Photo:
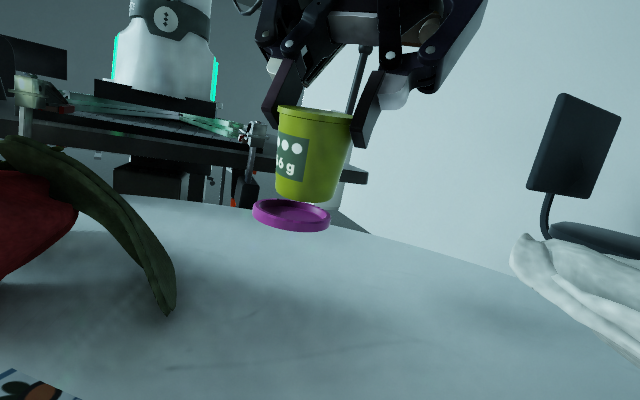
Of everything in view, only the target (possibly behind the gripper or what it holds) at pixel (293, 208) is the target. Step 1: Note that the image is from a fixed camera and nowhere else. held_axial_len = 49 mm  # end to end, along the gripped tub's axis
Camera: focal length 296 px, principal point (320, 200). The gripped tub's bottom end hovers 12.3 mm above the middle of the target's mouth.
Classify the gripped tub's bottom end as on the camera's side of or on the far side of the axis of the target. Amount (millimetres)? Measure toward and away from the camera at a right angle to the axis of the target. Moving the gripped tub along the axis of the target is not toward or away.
Can't tell exactly from this view: somewhere between 10.0 mm to the camera's side and 1.0 mm to the far side. I'd look again from closer, or from another side.
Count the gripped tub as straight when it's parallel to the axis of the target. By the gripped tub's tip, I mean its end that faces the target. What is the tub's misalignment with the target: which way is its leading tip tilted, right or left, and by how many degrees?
Right, 2 degrees
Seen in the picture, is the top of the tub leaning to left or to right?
left
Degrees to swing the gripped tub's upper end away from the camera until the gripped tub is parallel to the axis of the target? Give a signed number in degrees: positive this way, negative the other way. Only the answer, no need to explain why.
7
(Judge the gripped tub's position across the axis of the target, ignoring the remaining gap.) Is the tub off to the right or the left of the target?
It's off to the right.
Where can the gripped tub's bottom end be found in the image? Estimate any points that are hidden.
(304, 192)
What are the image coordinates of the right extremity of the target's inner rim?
(326, 214)
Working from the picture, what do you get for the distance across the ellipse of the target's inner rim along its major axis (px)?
66
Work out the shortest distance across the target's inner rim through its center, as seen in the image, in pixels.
17
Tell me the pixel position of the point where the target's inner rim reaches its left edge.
(259, 203)
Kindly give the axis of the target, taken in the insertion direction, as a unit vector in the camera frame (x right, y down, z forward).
[-0.18, 0.96, 0.21]
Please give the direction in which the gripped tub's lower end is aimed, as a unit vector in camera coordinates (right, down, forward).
[-0.15, 0.93, 0.34]
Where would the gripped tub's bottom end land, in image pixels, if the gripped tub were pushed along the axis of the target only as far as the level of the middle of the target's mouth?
(301, 210)
